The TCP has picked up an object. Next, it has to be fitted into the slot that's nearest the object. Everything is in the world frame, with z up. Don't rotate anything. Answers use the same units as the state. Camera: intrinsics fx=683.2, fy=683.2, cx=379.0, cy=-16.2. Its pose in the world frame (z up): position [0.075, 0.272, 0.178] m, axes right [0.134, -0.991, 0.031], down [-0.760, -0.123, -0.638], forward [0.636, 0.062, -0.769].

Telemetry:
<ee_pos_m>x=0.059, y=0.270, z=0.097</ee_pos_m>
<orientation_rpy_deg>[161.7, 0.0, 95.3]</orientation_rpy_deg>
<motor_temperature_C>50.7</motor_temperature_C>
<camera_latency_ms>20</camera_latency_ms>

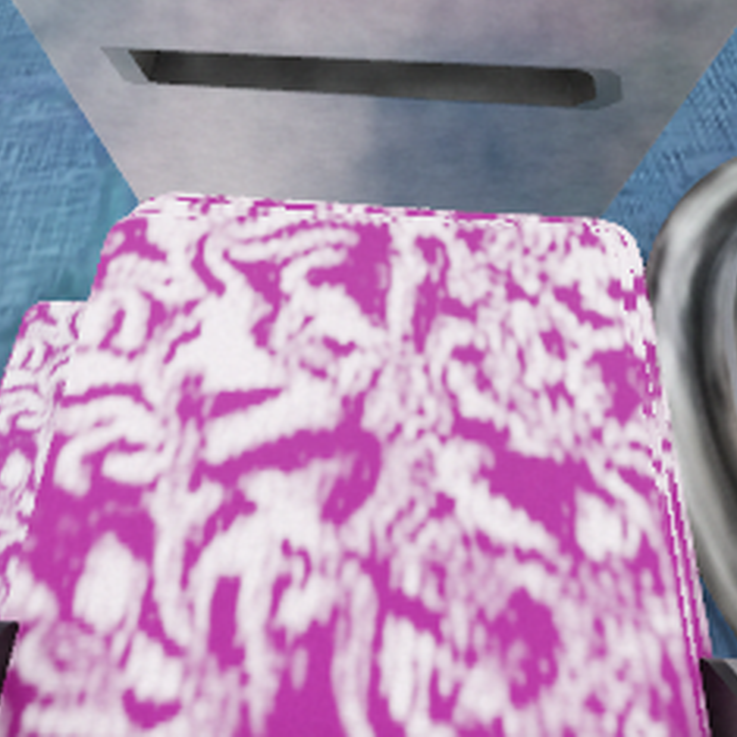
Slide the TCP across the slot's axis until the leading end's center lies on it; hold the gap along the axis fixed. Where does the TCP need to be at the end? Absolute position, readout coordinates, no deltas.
x=0.059, y=0.273, z=0.097
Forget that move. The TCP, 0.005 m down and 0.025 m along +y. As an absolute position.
x=0.059, y=0.295, z=0.092
